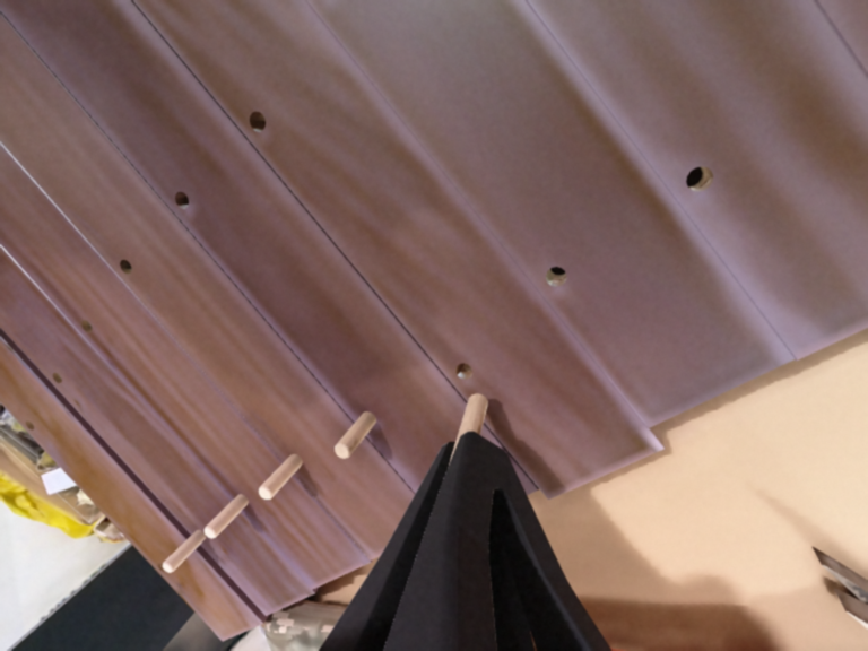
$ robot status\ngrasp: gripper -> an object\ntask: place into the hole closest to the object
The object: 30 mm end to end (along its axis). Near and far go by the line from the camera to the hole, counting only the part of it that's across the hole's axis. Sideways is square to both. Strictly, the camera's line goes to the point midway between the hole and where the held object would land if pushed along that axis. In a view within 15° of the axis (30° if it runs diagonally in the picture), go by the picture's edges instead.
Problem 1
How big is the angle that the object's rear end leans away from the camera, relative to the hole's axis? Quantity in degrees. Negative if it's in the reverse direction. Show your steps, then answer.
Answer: If it were straight, the object would be seen about 32° from end-on
It's seen about 40° from end-on
Its rear end leans 40 - 32 = 8° further from the camera, so its leading end points nearer to the camera
So: 8
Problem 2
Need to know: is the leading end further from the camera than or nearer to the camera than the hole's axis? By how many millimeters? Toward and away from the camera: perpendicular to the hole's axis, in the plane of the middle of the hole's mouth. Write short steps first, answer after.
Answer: Leading end at (478, 400), hole at (464, 371)
Gap along the axis ≈ 8.3 mm
Pushed straight in, it lands at (484, 386)
Its miss has a component of 4.1 px further from the camera
Scale that way ≈ 2.83 px/mm
Offset = 4.1 / 2.83 = 1.4 mm
So: 1.4 mm further
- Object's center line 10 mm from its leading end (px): (472, 423)
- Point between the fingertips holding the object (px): (474, 446)
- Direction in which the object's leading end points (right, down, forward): [0.25, -0.49, 0.83]
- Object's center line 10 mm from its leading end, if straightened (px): (470, 418)
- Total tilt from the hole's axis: 9 degrees
